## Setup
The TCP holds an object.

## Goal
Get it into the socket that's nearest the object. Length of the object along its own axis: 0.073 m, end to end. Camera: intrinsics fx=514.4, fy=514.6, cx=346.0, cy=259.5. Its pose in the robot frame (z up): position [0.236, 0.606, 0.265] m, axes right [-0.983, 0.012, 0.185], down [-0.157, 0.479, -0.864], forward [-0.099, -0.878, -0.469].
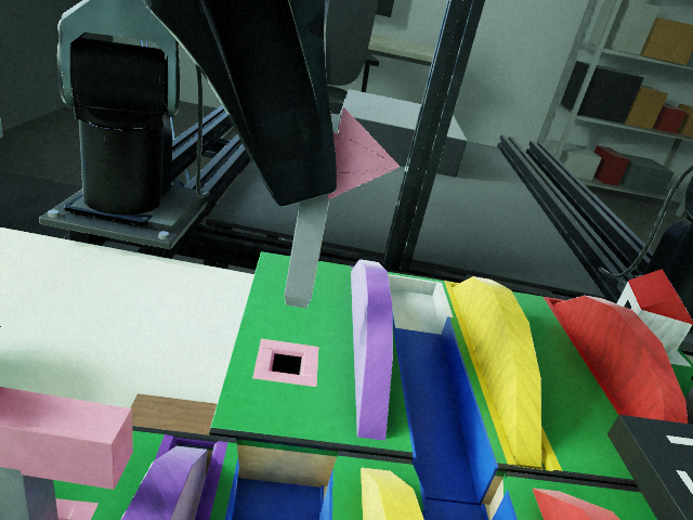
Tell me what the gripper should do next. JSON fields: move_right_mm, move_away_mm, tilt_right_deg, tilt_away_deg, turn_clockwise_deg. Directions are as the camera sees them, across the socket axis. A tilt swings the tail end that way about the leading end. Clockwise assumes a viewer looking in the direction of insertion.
{"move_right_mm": 0.3, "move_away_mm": -3.0, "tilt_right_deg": 0, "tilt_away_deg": -14, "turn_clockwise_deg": -1}
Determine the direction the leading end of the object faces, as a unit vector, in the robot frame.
[0.01, 0.25, -0.97]
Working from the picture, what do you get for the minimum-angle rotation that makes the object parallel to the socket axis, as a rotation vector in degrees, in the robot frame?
[-14, 1, 0]
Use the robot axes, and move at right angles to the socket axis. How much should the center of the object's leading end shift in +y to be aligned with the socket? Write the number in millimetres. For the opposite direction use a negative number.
+3.0
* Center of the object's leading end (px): [296, 303]
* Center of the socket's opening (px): [287, 361]
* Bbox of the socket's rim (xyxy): [269, 349, 304, 374]
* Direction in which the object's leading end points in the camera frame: [-0.19, 0.95, 0.24]
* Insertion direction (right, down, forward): [-0.19, 0.86, 0.47]
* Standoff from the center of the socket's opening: 25.7 mm
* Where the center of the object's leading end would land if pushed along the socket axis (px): [287, 356]
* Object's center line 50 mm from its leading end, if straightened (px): [317, 178]
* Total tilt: 14°
